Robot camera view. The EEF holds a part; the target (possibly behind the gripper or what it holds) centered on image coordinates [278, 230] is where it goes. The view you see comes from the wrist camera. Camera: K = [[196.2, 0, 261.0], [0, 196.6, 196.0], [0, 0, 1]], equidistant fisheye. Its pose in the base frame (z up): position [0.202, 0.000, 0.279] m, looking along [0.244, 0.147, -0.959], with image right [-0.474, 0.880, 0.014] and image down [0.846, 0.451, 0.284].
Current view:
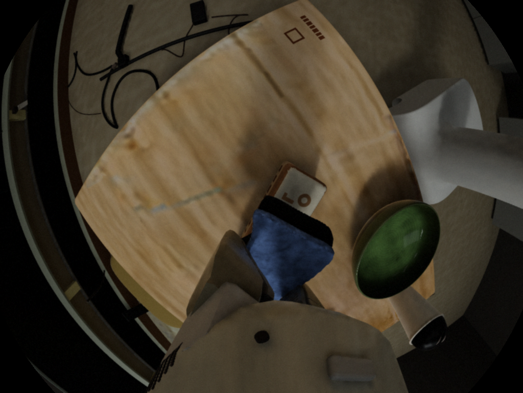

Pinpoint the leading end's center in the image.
(272, 247)
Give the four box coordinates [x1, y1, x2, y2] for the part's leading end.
[228, 197, 330, 288]
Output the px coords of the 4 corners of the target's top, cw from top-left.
(291, 168), (327, 188), (267, 278), (234, 265)
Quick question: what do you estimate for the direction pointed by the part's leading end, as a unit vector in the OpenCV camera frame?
[0.26, -0.33, 0.91]
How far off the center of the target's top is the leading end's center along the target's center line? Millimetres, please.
Hard to tell from this far: about 20 to 45 mm. A closer look would settle it.
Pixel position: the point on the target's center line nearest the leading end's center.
(282, 247)
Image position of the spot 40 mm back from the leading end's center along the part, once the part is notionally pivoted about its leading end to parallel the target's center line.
(275, 270)
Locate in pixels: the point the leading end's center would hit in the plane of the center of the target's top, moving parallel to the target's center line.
(270, 230)
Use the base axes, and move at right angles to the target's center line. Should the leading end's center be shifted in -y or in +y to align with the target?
+y
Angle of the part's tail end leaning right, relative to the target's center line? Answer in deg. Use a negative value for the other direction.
-16
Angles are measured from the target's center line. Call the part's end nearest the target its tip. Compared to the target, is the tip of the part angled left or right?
Right.
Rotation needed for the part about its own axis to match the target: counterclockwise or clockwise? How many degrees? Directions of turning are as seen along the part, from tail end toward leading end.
clockwise, 1 degree
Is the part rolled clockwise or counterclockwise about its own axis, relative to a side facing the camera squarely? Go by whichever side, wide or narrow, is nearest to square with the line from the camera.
clockwise
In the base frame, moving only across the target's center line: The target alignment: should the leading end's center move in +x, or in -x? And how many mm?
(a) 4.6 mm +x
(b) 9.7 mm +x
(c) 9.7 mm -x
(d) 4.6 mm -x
d
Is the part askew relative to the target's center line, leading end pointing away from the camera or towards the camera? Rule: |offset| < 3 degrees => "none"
none
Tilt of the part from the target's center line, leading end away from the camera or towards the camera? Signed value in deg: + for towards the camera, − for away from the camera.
0
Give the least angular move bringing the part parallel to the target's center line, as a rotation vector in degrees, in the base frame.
[-13, -10, 0]
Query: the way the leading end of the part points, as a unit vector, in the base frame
[-0.18, 0.22, -0.96]
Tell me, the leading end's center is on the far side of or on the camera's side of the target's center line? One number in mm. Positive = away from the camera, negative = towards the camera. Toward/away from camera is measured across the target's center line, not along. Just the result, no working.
-2.1
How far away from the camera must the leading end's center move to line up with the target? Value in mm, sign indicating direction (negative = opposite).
2.1
